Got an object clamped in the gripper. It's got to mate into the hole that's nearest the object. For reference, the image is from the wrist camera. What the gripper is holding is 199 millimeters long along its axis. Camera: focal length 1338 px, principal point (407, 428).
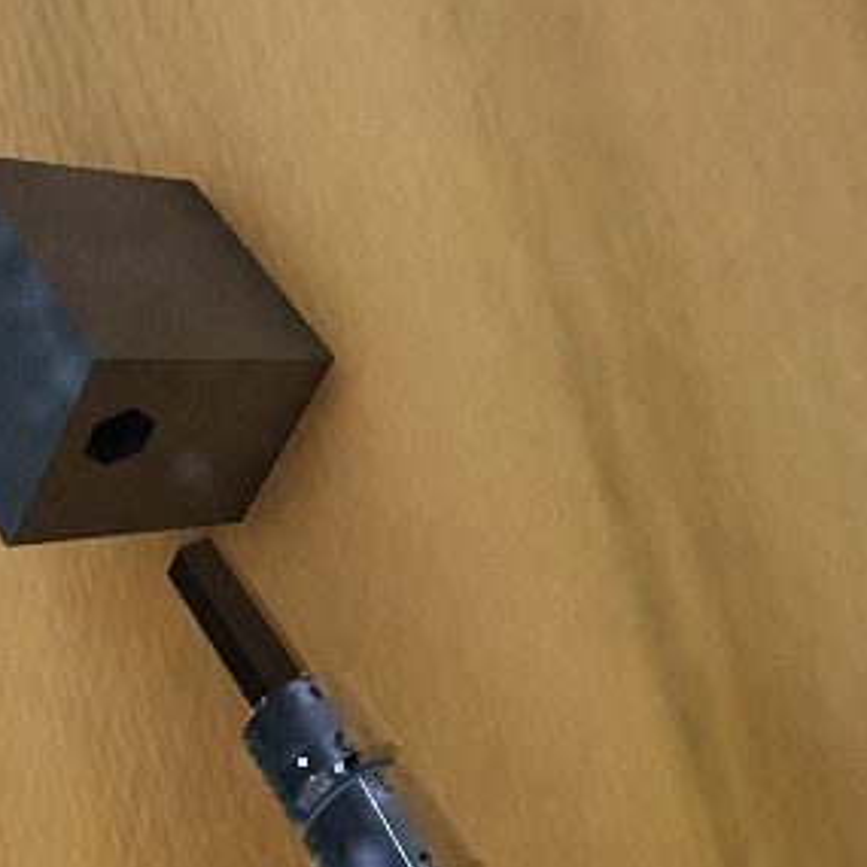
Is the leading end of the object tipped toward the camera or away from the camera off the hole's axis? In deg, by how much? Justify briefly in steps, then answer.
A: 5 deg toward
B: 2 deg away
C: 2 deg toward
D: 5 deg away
If it were straight, the object would be seen about 59° from end-on
It's seen about 54° from end-on
Its rear end leans 59 - 54 = 5° toward the camera, so its leading end points away from the camera
=> D

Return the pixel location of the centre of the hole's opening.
(119, 437)

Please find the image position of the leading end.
(192, 554)

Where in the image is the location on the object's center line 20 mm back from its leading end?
(284, 692)

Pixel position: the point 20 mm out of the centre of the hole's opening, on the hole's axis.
(200, 561)

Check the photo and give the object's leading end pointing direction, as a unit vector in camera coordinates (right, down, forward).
[-0.54, -0.63, 0.56]

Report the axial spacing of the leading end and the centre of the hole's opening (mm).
20.0 mm

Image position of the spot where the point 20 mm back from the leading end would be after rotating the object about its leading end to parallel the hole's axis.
(286, 698)

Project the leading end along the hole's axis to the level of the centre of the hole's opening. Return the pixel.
(111, 429)
